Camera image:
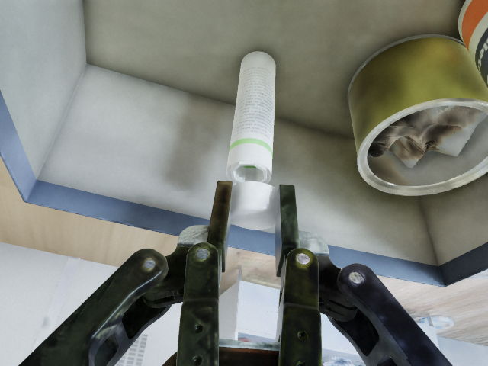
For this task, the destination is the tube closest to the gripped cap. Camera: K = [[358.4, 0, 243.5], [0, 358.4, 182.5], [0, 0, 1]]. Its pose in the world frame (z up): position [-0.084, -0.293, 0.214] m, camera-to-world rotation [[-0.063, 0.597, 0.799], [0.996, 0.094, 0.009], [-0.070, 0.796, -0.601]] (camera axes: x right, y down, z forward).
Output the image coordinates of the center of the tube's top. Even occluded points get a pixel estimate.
[248, 175]
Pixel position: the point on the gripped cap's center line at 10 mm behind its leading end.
[253, 212]
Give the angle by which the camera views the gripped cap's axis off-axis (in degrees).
60 degrees
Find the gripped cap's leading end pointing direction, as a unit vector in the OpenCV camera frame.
[0.08, -0.85, 0.52]
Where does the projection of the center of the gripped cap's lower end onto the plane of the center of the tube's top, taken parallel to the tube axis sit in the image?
[256, 170]
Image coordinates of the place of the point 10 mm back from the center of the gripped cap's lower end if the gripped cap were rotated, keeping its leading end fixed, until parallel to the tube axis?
[253, 211]
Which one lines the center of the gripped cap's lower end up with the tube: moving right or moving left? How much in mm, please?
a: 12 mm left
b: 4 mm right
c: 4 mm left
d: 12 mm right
c
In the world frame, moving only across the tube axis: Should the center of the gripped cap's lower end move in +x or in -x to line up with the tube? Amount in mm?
+x, 5 mm
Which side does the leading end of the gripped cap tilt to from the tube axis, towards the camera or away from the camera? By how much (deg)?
towards, 5 degrees
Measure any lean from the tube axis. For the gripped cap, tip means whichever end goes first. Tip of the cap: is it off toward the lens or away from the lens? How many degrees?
Toward the lens, 5°
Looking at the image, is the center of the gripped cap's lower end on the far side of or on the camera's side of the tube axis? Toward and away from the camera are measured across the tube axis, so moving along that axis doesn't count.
camera's side
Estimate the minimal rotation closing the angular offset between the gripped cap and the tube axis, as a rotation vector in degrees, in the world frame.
[0, -6, 0]
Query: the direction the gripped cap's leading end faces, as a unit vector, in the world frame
[-0.10, 0.01, -1.00]
